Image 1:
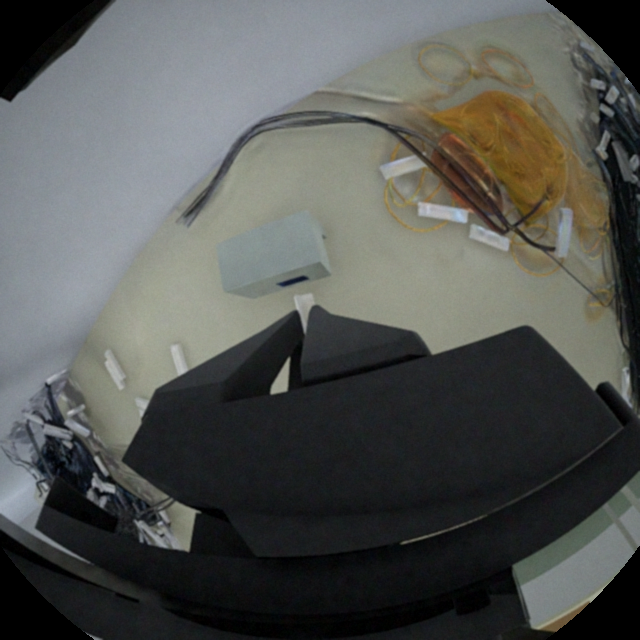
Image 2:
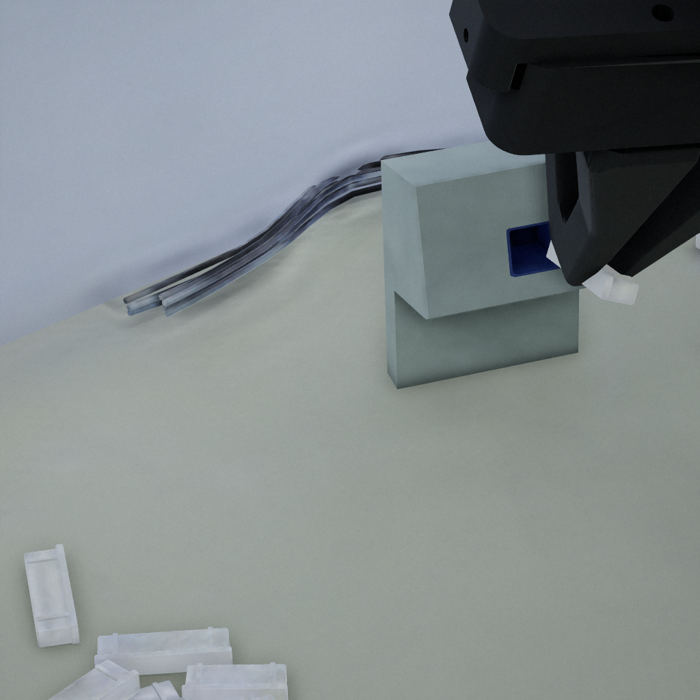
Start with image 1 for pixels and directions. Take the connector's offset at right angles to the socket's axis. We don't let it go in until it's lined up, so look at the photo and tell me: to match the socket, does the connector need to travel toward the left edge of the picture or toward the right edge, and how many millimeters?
Toward the left edge, 3 mm
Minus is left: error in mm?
3 mm
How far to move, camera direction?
2 mm away from the camera.
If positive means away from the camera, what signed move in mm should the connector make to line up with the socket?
+2 mm
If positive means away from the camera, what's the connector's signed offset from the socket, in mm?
-2 mm
